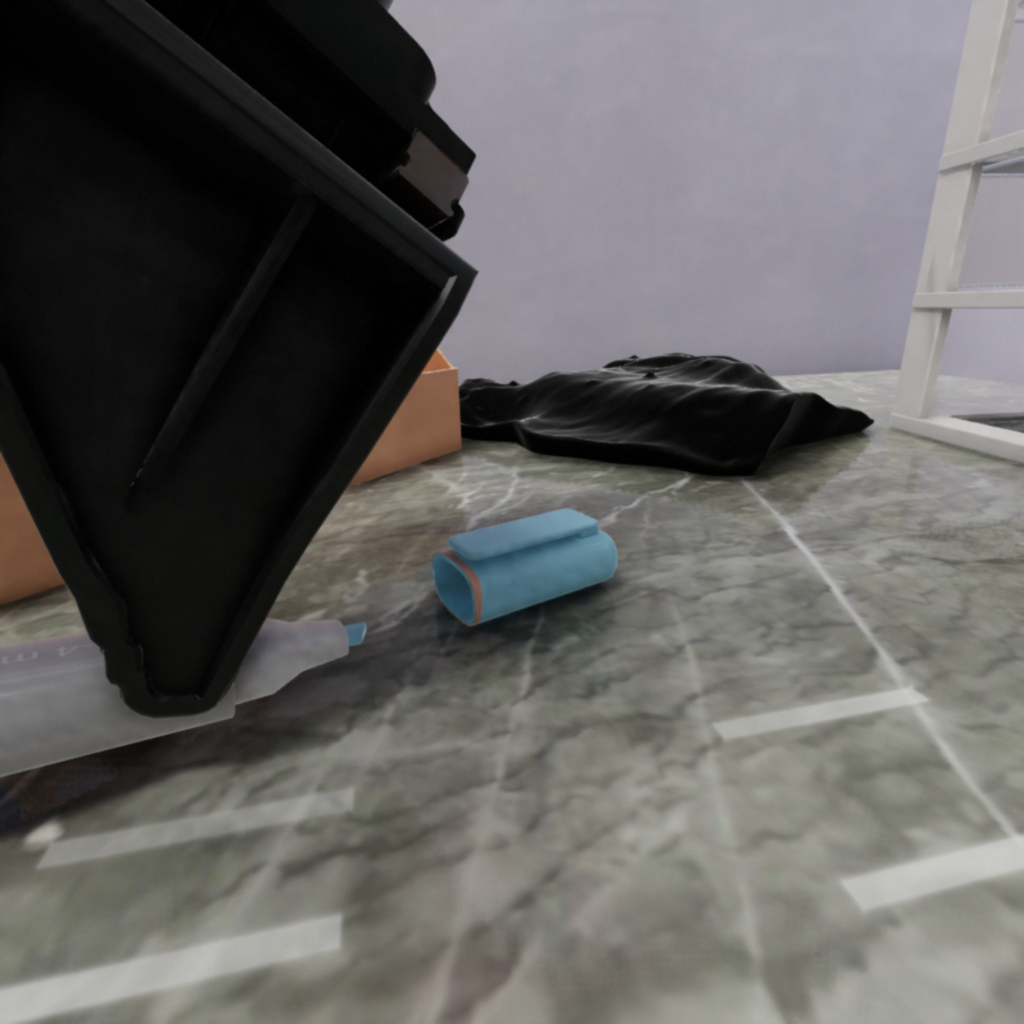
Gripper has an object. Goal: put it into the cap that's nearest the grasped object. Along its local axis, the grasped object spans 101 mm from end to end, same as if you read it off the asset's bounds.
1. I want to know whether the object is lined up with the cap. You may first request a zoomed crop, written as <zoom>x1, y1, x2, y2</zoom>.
<zoom>210, 410, 600, 800</zoom>
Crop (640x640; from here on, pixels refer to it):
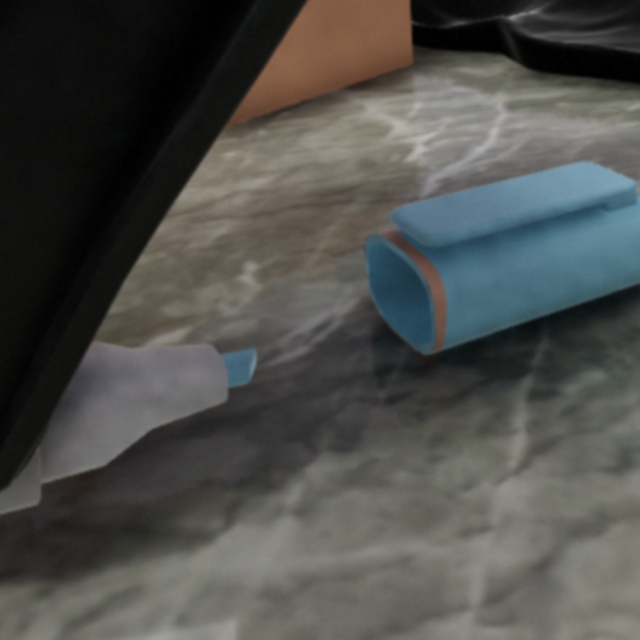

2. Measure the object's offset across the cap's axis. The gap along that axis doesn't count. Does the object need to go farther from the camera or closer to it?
Farther from the camera, by 8.4 mm.

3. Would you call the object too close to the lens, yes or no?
Yes

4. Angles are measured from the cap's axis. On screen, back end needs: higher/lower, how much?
Lower, 5.5°

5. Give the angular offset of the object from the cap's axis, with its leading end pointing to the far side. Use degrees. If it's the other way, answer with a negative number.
6.0

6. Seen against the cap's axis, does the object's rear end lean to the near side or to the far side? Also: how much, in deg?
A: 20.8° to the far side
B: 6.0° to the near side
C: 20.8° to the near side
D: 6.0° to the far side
B

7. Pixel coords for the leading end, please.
(260, 360)

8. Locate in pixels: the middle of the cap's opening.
(398, 292)

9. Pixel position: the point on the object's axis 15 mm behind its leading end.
(139, 384)

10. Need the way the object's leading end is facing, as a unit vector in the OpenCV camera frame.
[0.82, -0.08, 0.57]

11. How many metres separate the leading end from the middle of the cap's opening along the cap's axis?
0.0241 m

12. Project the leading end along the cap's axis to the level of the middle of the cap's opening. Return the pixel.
(426, 308)
